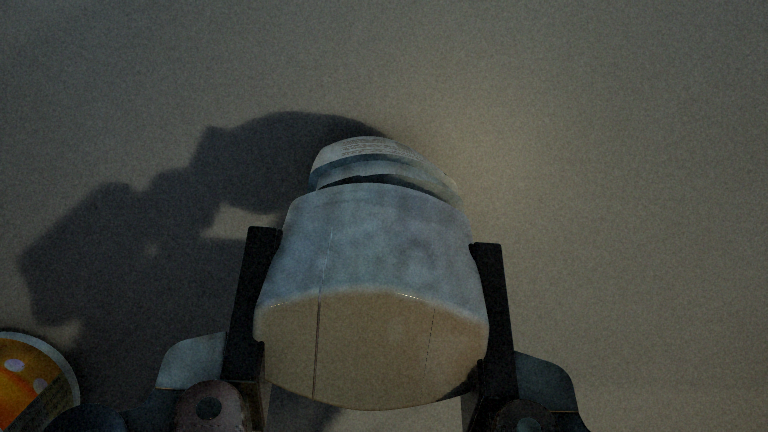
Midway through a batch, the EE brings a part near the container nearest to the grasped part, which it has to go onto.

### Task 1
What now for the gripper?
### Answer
Tilt the part's rear end 4 degrees right and 16 degrees up in the image, pivoting on its leading end. Shift the part 3.1 mm right and 2.6 mm up in the image. Then push it straight on.
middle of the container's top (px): [388, 222]
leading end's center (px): [377, 238]
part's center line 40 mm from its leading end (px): [374, 336]
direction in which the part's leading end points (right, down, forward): [0.01, -0.45, 0.89]
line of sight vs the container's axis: 12 degrees
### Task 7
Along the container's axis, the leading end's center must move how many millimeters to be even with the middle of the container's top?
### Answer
Unclear when looking along the axis: about 2 to 20 mm. A side view would settle it.
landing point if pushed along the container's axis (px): [376, 232]
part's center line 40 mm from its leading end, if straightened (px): [389, 284]
